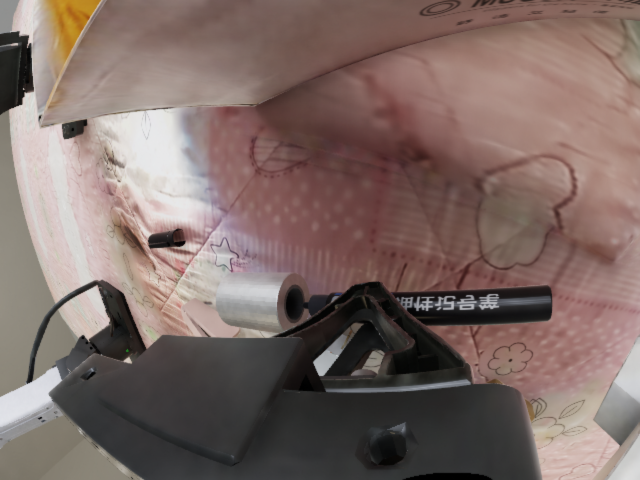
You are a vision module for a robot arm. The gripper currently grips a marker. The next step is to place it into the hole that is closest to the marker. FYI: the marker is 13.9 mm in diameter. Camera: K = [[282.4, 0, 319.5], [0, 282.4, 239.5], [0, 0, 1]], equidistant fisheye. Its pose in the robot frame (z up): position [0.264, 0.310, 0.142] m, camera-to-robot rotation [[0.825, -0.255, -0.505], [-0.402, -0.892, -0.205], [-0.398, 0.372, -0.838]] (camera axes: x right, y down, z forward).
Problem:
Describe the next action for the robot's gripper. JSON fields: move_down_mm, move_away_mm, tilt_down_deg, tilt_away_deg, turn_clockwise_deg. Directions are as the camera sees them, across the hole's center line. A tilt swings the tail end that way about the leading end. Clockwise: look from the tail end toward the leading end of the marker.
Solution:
{"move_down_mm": -0.4, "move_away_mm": -4.5, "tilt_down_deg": 0, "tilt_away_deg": 9, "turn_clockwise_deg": 0}
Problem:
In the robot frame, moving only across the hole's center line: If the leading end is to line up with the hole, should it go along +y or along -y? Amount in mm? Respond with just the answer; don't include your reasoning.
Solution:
+y, 3 mm
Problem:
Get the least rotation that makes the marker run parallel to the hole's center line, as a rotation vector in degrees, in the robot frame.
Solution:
[2, 7, -5]
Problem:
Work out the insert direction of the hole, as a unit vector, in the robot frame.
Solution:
[-0.98, 0.21, 0.00]
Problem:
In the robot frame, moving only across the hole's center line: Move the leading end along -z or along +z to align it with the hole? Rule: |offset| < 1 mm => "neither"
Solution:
+z
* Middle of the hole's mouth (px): (295, 303)
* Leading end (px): (303, 305)
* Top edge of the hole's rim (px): (295, 287)
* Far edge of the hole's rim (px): (303, 304)
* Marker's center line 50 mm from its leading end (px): (399, 308)
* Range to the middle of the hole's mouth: 14.0 cm
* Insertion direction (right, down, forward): [-0.89, 0.06, 0.45]
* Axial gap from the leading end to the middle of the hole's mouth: 2 mm
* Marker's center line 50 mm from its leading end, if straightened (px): (403, 308)
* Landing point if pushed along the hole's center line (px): (299, 305)
